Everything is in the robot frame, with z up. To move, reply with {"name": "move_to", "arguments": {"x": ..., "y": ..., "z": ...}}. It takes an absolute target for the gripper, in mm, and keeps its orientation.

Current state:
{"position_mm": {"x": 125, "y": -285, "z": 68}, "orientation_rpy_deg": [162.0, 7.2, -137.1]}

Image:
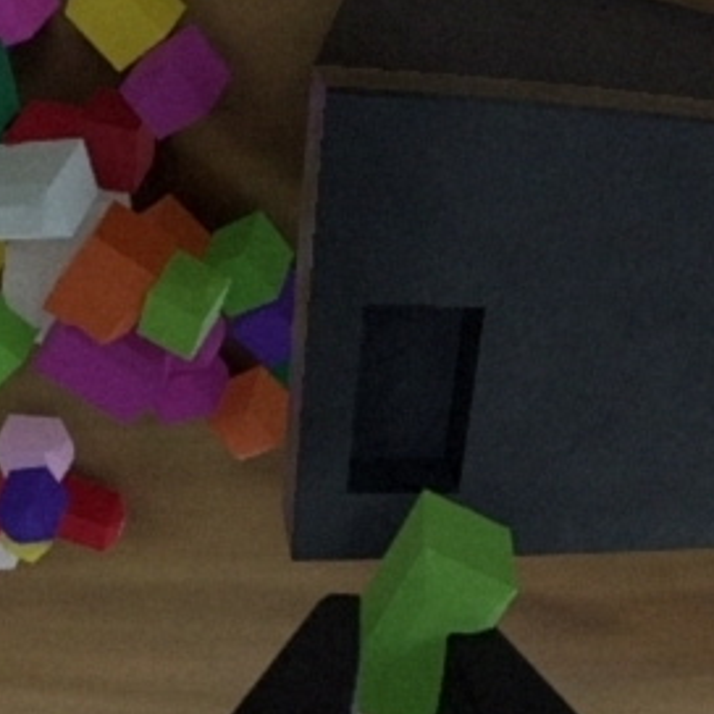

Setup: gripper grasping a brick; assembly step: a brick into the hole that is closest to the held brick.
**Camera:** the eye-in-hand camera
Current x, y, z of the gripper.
{"x": 125, "y": -285, "z": 68}
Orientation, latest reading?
[162.0, 7.2, -137.1]
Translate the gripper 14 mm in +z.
{"name": "move_to", "arguments": {"x": 125, "y": -285, "z": 82}}
